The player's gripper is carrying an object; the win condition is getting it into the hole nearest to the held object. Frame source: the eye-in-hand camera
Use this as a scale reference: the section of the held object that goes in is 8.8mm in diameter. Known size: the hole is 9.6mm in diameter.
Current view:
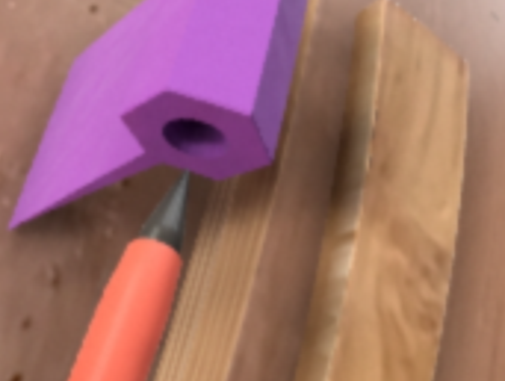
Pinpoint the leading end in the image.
[187, 170]
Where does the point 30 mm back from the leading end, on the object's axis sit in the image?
[113, 364]
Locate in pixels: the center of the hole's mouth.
[195, 139]
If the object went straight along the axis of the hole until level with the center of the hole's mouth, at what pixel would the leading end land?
[196, 140]
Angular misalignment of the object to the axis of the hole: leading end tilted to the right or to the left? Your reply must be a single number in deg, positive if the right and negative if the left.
4
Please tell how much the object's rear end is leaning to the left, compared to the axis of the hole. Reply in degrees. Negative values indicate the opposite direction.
4
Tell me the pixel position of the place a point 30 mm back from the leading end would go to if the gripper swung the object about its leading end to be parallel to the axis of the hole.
[127, 370]
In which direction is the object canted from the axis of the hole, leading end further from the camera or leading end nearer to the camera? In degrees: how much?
Further, 2 degrees
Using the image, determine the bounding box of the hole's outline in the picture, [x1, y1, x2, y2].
[162, 118, 229, 158]
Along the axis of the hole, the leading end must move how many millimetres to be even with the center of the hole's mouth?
5.3 mm
